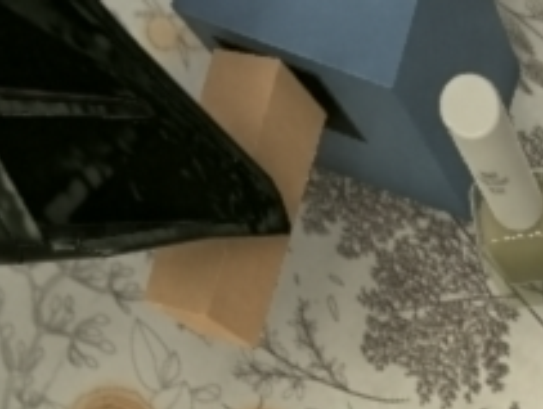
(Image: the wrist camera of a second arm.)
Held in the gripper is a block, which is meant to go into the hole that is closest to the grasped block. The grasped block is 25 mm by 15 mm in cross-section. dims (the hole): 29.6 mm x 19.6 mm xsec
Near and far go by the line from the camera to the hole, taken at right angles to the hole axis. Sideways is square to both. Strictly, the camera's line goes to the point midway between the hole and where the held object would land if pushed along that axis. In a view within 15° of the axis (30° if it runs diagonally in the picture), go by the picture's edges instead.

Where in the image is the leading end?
(272, 81)
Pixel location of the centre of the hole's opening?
(294, 92)
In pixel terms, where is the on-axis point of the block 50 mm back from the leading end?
(224, 245)
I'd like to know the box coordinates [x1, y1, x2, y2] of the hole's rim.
[218, 40, 362, 139]
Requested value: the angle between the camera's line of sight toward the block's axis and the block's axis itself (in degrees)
65°
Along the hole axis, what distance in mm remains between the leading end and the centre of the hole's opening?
2.0 mm
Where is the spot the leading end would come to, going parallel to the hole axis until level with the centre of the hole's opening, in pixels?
(274, 75)
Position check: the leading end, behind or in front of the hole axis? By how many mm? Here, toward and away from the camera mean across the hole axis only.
In front, 0.8 mm
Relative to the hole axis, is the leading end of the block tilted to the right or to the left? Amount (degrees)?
Right, 1°
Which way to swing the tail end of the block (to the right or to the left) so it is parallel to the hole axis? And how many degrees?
Right, 1°
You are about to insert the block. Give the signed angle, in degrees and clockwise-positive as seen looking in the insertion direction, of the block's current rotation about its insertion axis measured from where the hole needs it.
-11°
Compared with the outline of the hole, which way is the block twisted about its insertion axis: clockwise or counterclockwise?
It's twisted counterclockwise.
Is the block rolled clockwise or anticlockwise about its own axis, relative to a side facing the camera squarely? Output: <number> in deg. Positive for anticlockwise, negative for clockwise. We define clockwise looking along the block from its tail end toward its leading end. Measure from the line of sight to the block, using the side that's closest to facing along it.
-32
